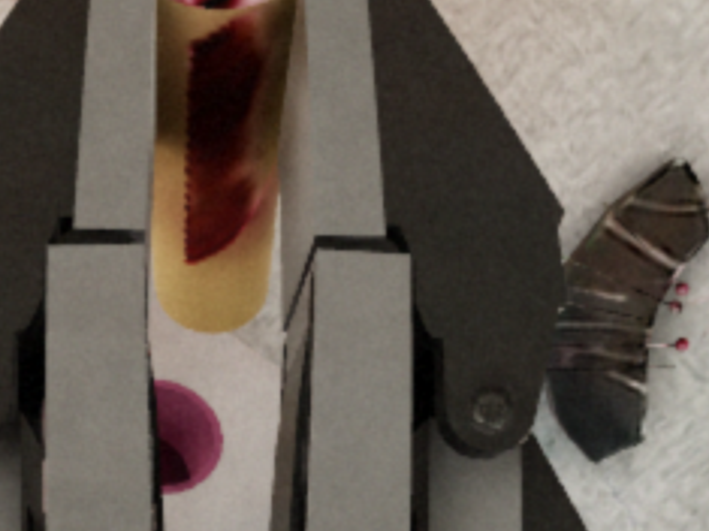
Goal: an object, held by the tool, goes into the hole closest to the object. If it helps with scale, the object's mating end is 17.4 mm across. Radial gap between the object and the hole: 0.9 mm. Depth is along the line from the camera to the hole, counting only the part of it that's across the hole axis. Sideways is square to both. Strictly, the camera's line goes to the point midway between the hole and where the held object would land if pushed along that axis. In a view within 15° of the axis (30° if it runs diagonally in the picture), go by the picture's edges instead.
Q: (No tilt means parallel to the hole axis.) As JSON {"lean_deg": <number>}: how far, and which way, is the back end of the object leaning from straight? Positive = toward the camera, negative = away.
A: {"lean_deg": 10}
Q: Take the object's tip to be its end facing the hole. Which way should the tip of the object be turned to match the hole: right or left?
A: Left
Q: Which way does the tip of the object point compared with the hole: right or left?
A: Right
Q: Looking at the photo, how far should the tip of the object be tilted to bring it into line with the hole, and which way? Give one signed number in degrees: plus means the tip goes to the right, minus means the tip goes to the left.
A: -10°
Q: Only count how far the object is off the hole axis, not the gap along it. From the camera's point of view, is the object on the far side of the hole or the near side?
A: The far side
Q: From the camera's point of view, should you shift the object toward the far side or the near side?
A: The near side
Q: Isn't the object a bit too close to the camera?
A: No
